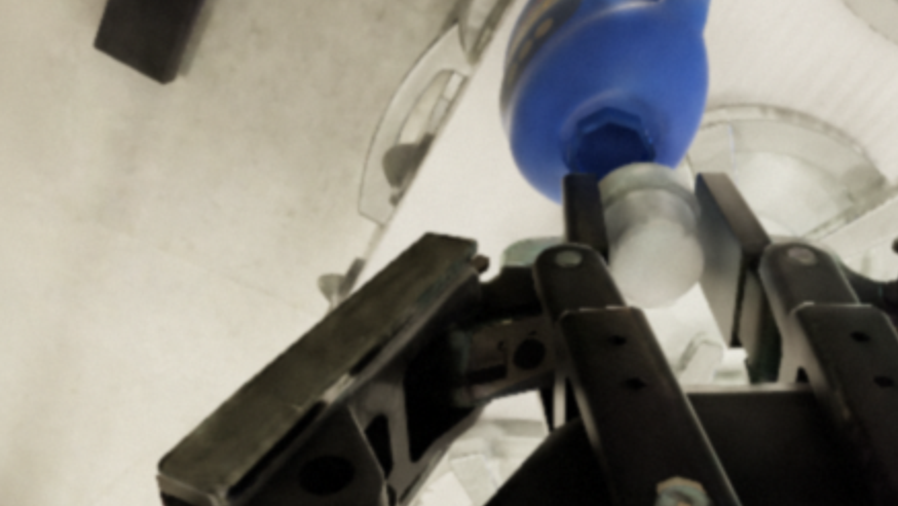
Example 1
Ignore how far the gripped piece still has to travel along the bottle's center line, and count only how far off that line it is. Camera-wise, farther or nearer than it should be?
Farther
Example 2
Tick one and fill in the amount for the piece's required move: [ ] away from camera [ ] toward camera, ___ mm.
Toward camera, 12.0 mm
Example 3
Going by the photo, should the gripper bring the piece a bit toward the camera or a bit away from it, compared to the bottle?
A bit toward the camera, 12.0 mm.
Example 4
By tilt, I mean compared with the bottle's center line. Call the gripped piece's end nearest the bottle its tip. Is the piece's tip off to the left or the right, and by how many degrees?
The left, 2.3°
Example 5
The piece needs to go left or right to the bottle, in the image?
Left
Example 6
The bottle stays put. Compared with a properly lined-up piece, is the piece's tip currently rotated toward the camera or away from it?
The tip is rotated 3.4° toward the camera.
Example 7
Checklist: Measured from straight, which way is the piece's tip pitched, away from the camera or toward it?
The tip is pitched 3.4° toward the camera.
